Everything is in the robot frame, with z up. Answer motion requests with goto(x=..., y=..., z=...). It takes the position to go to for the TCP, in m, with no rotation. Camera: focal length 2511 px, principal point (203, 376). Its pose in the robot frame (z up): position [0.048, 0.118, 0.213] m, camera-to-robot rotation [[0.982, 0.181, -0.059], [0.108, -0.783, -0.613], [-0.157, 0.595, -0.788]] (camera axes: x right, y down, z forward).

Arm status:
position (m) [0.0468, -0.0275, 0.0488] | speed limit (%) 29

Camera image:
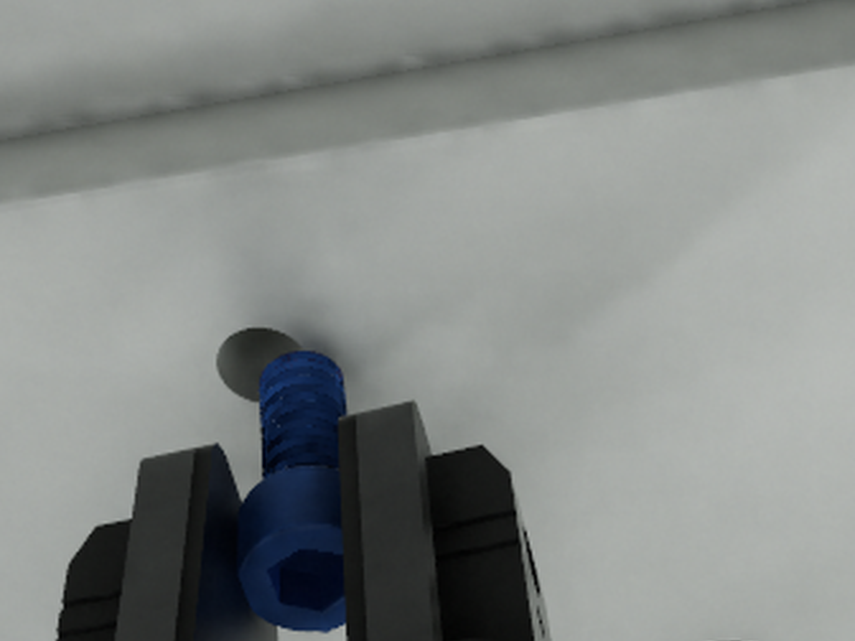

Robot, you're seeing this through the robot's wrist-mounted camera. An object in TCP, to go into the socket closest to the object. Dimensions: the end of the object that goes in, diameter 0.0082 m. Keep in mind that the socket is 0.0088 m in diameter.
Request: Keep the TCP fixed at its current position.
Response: goto(x=0.0468, y=-0.0275, z=0.0488)
